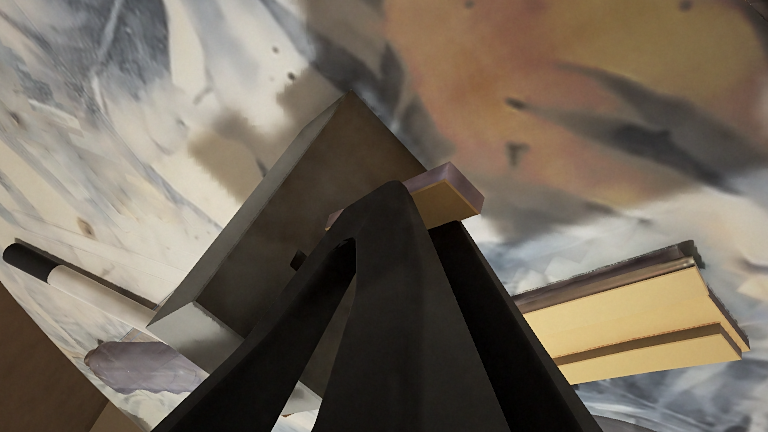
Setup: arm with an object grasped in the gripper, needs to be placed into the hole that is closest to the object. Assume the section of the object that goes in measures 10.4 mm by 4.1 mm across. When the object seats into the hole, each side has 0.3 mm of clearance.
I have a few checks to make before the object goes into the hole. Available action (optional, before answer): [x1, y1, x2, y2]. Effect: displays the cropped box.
[250, 120, 490, 360]
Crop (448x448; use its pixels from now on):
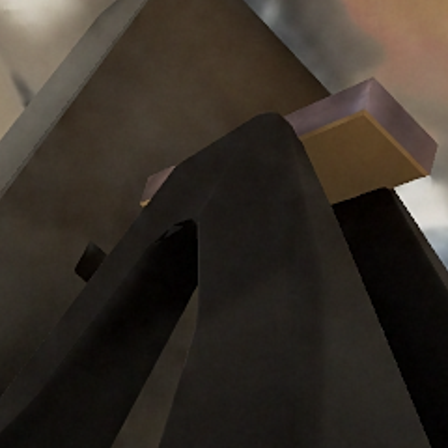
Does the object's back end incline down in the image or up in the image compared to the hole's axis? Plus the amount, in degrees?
5 degrees down
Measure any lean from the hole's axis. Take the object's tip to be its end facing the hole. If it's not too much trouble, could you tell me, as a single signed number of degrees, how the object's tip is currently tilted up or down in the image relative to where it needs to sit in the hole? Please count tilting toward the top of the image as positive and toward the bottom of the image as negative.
+5°
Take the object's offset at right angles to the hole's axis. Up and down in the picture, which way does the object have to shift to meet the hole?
Down
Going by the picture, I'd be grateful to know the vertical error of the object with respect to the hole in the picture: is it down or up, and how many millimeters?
Up, 4 mm
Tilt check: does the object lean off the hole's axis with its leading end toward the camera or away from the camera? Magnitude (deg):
0 degrees
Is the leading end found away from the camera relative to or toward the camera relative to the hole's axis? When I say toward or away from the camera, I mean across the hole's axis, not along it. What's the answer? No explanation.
away
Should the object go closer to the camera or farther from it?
Closer
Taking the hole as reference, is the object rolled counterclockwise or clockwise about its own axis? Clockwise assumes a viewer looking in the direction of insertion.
counterclockwise
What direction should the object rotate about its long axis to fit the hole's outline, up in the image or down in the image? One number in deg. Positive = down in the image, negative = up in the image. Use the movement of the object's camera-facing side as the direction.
-8
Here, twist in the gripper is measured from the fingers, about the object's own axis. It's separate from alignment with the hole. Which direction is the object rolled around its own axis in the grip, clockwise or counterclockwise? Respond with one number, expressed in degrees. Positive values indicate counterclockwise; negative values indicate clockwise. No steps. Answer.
0
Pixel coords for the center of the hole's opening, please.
(116, 285)
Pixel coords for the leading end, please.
(168, 218)
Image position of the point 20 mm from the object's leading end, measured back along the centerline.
(293, 172)
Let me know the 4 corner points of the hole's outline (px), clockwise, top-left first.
(90, 239), (159, 300), (142, 331), (71, 269)
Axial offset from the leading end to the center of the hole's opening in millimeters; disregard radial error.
4 mm
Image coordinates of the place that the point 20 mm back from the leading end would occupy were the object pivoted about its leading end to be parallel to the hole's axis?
(285, 156)
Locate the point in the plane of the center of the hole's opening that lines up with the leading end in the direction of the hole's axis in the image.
(148, 228)
